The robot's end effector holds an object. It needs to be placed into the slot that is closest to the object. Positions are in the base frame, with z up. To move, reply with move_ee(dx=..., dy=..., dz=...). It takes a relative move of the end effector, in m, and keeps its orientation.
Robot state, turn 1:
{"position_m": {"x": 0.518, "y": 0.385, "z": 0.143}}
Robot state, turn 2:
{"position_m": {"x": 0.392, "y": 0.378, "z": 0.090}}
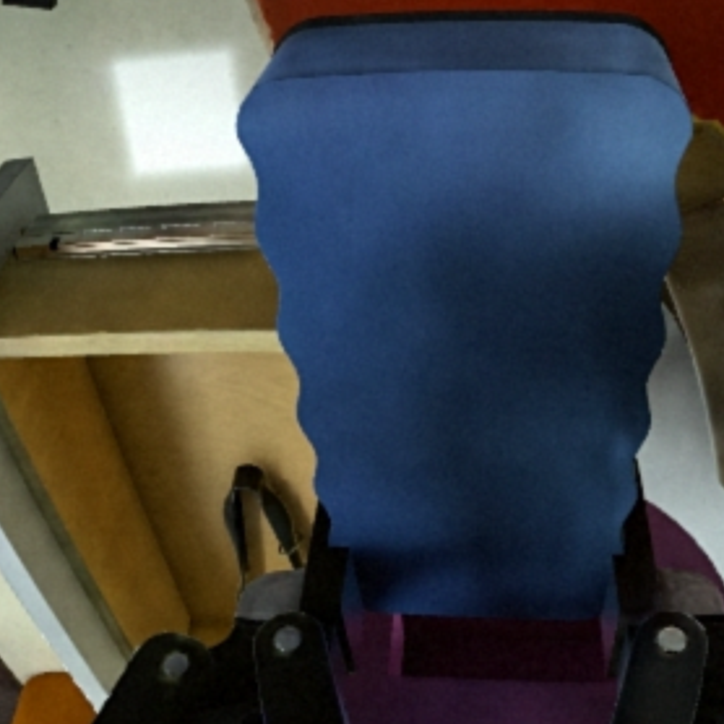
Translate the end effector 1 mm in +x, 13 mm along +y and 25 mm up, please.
move_ee(dx=0.001, dy=0.013, dz=0.025)
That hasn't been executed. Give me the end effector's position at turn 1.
{"x": 0.518, "y": 0.385, "z": 0.143}
